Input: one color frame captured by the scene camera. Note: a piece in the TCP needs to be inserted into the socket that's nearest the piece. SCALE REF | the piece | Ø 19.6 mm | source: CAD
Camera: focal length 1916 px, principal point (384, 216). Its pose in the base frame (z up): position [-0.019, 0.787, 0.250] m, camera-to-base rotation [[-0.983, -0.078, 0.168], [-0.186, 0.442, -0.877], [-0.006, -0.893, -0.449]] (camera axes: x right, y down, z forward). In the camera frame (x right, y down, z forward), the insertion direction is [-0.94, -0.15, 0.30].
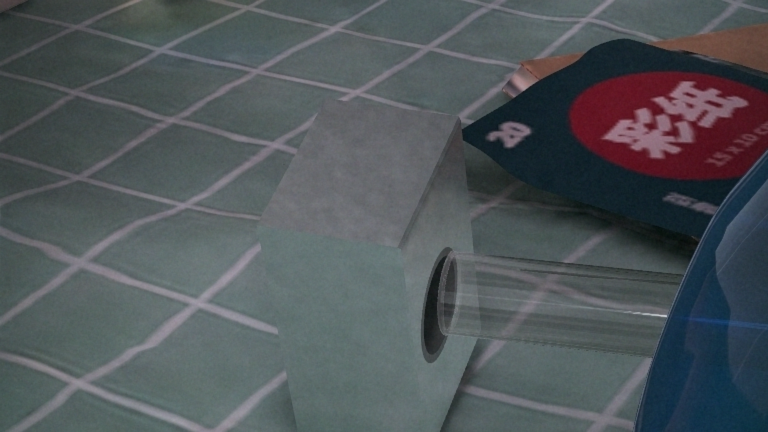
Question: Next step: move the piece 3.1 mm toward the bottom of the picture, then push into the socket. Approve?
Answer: No. Swing the piece's rear end 3° toward the bottom of the picture, pivoting on its leading end. Then make that move, and push it straight in.

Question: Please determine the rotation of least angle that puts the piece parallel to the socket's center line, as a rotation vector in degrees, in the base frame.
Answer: [0, -2, -3]

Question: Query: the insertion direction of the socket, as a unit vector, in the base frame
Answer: [0.99, -0.15, 0.00]

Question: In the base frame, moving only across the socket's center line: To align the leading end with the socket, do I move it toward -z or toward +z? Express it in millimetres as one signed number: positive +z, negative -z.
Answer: -2.6

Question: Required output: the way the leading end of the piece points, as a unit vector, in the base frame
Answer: [0.99, -0.10, -0.03]

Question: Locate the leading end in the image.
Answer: (447, 292)

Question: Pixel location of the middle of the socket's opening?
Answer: (439, 305)

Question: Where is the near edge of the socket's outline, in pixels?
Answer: (425, 303)

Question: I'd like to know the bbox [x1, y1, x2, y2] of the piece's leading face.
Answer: [436, 249, 458, 335]

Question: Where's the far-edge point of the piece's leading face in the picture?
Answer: (457, 294)

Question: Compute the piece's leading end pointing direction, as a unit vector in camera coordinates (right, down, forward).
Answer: [-0.96, -0.09, 0.27]

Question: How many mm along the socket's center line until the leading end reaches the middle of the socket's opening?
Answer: 1.4 mm

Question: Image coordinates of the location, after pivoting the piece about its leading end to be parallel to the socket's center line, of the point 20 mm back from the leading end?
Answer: (532, 306)

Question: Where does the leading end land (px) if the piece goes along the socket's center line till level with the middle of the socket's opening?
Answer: (442, 291)

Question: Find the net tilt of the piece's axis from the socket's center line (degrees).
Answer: 4
